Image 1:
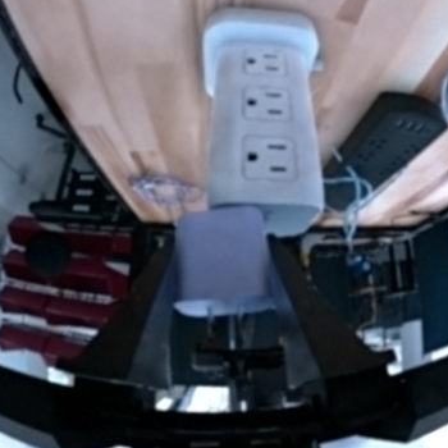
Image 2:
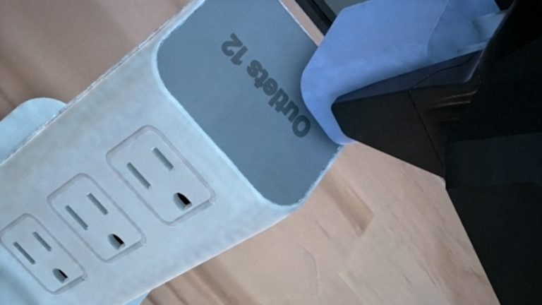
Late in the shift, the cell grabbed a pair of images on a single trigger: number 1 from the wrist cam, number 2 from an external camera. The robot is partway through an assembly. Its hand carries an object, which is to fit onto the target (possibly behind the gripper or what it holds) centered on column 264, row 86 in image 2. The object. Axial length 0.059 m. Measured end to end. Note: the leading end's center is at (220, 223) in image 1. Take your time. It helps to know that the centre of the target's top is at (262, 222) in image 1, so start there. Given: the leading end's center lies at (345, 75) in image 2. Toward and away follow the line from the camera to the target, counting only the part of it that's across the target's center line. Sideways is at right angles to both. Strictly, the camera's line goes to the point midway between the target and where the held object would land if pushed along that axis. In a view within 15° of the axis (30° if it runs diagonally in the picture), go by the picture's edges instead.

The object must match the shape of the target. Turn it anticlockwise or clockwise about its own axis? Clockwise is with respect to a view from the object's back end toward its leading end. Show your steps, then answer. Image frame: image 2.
Across its leading end, its midline runs from (321, 40) to (368, 108)
Matched to the target, that would run from (324, 36) to (366, 112)
So it's rolled about 8° anticlockwise
Final answer: Clockwise
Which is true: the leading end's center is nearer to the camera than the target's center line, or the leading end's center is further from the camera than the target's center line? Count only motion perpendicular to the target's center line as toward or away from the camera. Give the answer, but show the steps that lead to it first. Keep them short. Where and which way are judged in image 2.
Image 2: leading end at (345, 75), target at (264, 86)
Image 1: leading end at (220, 223), target at (262, 222)
Let g be the gap along the axis, d the offset away from image 2's camera, and s the offset downward in image 2
s ≈ 10.0 mm
In image 2 it looks 21.4 mm out along the axis: 0.73 g + 0.68 d - 0.02 s = 21.4
In image 1 it looks 0.3 mm out along the axis: 0.95 g - 0.1 d - 0.29 s = 0.3
Solving: g = 6.0 mm, d = 25.3 mm
Final answer: Further
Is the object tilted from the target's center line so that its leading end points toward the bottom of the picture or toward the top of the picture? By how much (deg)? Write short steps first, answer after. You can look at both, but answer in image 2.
Leading end at (345, 75)
30 mm back along its center line: (430, 53)
If it were straight, that would be at (418, 28)
The difference has a component of 27.6 px toward the bottom of the picture
At about 3.66 px/mm, that's 27.6 / 3.66 = 7.5 mm
Its back end leans asin(7.5 / 30) = 14° that way, so its leading end points toward the top of the picture
Final answer: Up, 14°
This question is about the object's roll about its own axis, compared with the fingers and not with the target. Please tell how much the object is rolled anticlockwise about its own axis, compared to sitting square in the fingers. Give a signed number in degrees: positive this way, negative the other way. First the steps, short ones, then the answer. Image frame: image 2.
Across its leading end, its midline runs from (321, 40) to (368, 108)
Square in the fingers, that would run from (323, 37) to (366, 111)
So it's rolled about 7° anticlockwise
Final answer: 7
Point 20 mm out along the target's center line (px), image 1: (262, 257)
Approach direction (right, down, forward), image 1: [-0.01, -0.92, 0.40]
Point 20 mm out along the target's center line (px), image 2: (310, 55)
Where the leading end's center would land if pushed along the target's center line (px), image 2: (332, 83)
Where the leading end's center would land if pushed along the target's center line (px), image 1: (221, 212)
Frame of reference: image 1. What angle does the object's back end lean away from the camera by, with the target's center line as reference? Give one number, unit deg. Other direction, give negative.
-14
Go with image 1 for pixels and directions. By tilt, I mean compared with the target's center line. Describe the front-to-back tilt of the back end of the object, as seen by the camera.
Leaning toward the camera
